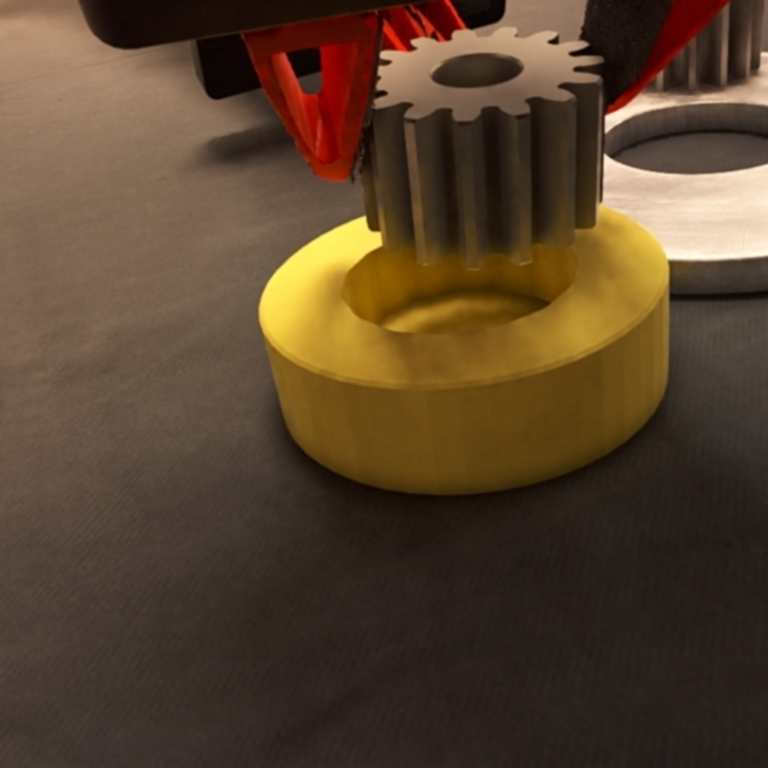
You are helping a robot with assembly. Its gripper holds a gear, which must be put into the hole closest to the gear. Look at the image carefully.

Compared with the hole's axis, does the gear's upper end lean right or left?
Right
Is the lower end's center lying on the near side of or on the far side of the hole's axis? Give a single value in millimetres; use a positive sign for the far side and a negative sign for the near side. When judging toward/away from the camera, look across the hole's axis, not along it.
5.6
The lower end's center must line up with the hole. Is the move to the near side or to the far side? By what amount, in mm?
5.6 mm to the near side
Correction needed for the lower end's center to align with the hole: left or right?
Left
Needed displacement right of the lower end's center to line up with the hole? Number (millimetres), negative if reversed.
-5.7
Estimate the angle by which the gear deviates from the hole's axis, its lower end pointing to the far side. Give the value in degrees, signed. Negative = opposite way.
4
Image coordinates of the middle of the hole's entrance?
x=457, y=272
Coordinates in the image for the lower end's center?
x=482, y=209
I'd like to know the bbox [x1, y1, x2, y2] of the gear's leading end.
[367, 158, 601, 271]
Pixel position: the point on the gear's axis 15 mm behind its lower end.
x=479, y=131
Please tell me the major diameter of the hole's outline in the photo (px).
239
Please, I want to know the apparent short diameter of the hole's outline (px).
108
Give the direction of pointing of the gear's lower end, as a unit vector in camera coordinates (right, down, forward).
[0.10, 0.79, 0.61]
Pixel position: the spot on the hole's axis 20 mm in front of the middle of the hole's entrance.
x=445, y=168
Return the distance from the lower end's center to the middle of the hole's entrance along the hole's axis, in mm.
9.2
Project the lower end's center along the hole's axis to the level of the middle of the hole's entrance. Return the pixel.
x=487, y=255
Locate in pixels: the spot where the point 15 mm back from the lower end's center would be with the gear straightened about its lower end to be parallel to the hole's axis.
x=474, y=129
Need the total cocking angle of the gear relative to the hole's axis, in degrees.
5
